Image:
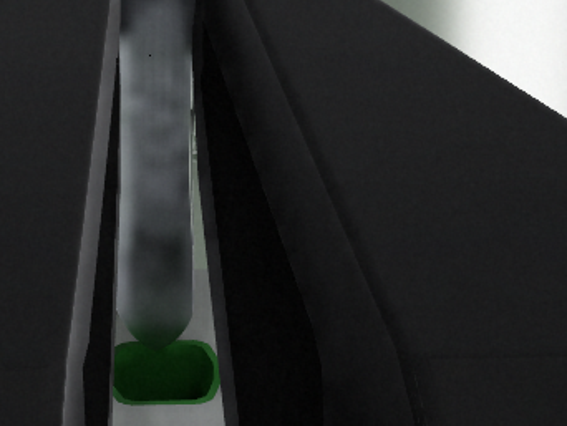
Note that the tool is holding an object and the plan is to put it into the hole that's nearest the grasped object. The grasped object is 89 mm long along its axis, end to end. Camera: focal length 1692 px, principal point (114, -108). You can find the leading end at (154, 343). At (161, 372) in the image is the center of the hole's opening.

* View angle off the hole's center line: 38 degrees
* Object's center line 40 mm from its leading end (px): (155, 71)
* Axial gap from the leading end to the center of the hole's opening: 1 mm
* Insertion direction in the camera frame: [0.01, 0.81, 0.59]

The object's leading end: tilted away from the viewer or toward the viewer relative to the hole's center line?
Away

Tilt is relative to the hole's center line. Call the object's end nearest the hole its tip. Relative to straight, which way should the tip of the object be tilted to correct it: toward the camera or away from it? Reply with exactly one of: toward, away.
toward

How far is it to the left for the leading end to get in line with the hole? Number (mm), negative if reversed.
-1

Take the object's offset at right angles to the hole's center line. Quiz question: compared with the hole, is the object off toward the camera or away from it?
Away from it

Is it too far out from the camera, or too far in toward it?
Too far out from the camera, 3 mm.
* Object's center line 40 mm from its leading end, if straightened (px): (156, 45)
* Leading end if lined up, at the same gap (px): (161, 364)
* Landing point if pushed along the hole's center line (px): (154, 351)
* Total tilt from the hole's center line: 5 degrees
